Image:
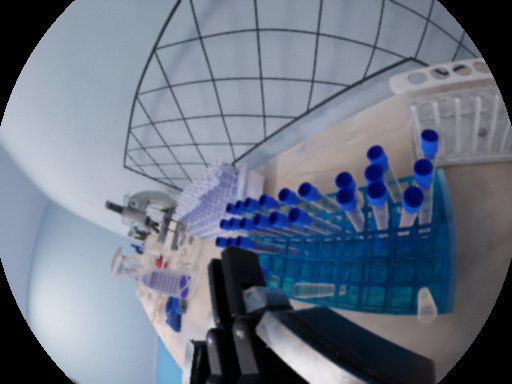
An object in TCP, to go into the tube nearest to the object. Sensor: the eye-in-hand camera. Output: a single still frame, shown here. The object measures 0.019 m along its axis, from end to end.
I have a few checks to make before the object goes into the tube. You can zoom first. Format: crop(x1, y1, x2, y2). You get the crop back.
crop(230, 220, 330, 320)
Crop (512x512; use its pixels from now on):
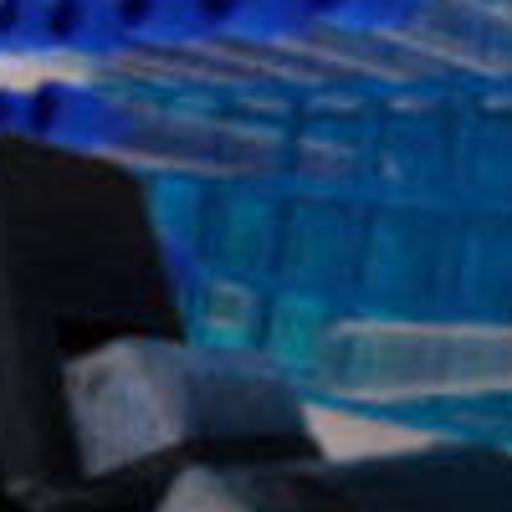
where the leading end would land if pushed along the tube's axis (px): [337, 298]
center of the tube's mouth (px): [345, 360]
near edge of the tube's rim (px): [373, 362]
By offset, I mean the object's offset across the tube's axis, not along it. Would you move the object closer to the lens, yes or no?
Yes
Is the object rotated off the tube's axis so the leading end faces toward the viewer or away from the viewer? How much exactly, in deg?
Unclear from this view: probably between 30 degrees toward and 0 degrees. A closer look or another angle would help.
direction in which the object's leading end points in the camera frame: [0.78, 0.53, 0.35]
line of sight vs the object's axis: 55 degrees
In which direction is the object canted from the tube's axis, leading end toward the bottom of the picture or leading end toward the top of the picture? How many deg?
Can't tell exactly from this view: somewhere between 13 degrees up and 17 degrees down. A closer look or another angle would help.
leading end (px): [167, 279]
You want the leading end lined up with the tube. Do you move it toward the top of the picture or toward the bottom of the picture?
down
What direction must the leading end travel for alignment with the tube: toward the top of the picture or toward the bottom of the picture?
down
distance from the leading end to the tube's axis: 9.7 mm
